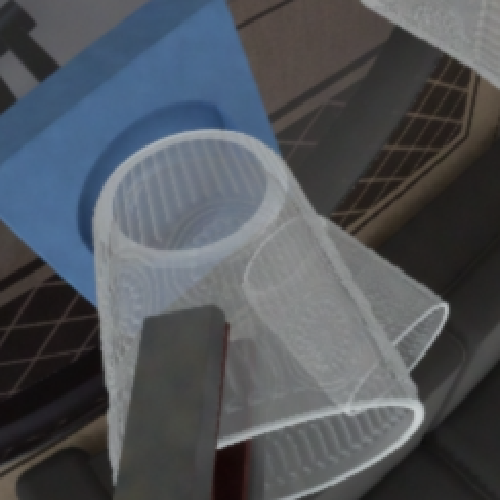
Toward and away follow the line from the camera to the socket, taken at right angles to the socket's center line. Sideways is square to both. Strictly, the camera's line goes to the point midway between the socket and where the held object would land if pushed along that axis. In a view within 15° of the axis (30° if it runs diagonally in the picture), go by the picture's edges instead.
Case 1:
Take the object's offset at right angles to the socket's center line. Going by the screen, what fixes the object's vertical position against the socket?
Bring it lower
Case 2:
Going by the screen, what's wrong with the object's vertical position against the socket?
It's high
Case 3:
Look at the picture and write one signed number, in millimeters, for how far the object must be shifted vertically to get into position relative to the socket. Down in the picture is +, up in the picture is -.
+3.7 mm
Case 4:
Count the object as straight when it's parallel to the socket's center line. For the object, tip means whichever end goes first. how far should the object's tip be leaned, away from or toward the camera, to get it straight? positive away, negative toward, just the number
-8°
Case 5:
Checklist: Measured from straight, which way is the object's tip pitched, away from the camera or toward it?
The tip is pitched 8° away from the camera.
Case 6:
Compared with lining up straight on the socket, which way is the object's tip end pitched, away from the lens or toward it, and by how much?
Away from the lens, 8°
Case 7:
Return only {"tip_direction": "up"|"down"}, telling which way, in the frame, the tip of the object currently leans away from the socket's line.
{"tip_direction": "up"}
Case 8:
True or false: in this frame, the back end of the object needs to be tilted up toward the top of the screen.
True
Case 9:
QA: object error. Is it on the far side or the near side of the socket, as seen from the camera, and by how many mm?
Near side, 10.8 mm
